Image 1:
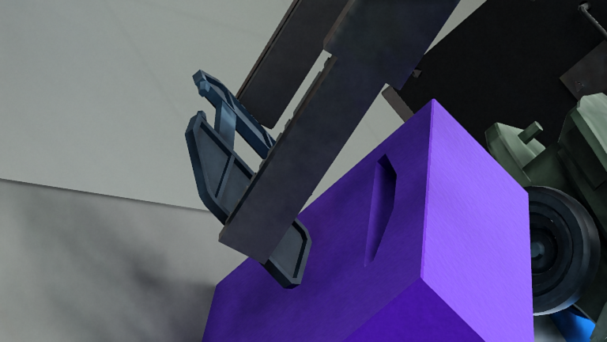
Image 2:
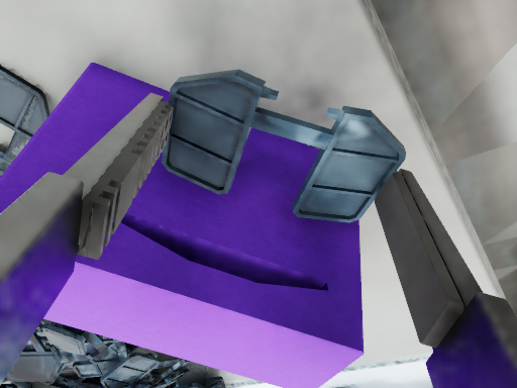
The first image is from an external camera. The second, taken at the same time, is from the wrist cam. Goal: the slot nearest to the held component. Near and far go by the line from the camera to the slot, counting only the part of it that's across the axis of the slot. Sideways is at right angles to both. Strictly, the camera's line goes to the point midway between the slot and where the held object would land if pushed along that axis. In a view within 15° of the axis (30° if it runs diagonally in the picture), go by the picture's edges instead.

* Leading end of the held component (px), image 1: [303, 224]
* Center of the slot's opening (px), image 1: [382, 201]
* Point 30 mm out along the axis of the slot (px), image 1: [298, 118]
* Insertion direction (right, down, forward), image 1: [0.69, 0.68, 0.23]
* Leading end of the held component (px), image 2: [260, 198]
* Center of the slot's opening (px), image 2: [226, 259]
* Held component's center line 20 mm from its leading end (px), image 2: [278, 156]
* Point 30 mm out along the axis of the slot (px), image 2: [262, 194]
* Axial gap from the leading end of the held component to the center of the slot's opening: 7.5 mm
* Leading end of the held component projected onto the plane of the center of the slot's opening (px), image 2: [252, 212]
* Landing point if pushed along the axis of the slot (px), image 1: [323, 244]

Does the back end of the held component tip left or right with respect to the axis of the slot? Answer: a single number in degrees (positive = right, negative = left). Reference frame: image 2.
-4

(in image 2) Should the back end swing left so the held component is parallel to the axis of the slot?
No

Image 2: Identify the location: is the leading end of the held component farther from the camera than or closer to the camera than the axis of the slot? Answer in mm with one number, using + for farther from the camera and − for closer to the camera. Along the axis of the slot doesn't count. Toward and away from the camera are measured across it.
21.4

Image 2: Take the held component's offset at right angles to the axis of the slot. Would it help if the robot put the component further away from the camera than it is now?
No

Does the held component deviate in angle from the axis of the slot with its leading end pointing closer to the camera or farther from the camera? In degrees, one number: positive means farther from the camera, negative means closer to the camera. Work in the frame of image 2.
6

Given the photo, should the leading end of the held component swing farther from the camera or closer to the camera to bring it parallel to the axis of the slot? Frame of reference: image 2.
Closer

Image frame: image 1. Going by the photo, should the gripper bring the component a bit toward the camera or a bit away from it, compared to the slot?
A bit toward the camera, 11.6 mm.
